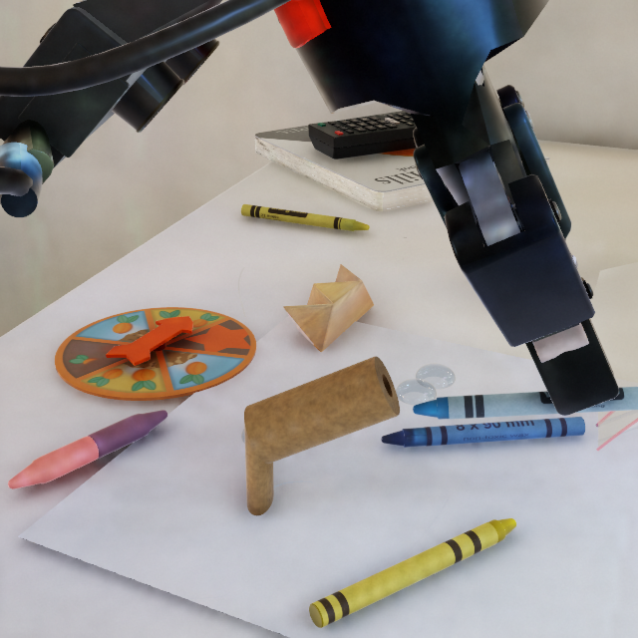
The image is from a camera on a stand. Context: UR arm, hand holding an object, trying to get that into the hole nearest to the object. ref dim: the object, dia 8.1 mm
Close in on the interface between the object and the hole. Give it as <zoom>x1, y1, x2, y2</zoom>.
<zoom>360, 360, 510, 510</zoom>
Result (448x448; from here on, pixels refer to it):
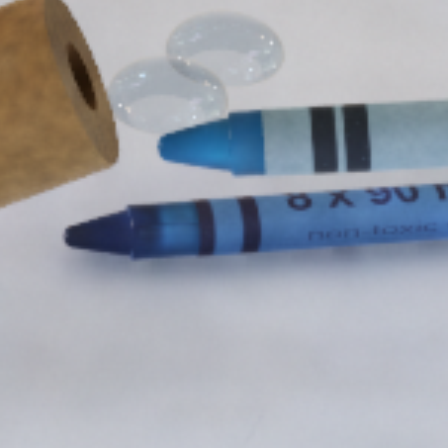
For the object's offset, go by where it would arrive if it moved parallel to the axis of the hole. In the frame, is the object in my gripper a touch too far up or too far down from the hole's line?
down
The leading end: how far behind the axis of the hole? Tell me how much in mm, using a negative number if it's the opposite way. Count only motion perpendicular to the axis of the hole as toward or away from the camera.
3.4
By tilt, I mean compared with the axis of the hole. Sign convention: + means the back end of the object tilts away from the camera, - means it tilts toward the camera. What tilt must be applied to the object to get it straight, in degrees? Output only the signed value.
-9
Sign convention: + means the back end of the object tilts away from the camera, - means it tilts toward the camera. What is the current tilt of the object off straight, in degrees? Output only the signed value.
+9
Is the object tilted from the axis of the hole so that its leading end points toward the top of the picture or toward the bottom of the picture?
Up
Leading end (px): (157, 148)
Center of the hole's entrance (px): (81, 76)
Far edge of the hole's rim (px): (88, 74)
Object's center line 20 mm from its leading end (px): (327, 139)
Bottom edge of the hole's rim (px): (94, 111)
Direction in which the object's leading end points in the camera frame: [-0.99, 0.06, 0.12]
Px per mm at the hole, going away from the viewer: 1.7
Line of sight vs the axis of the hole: 78°
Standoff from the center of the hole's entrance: 4.8 mm
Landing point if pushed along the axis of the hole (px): (120, 162)
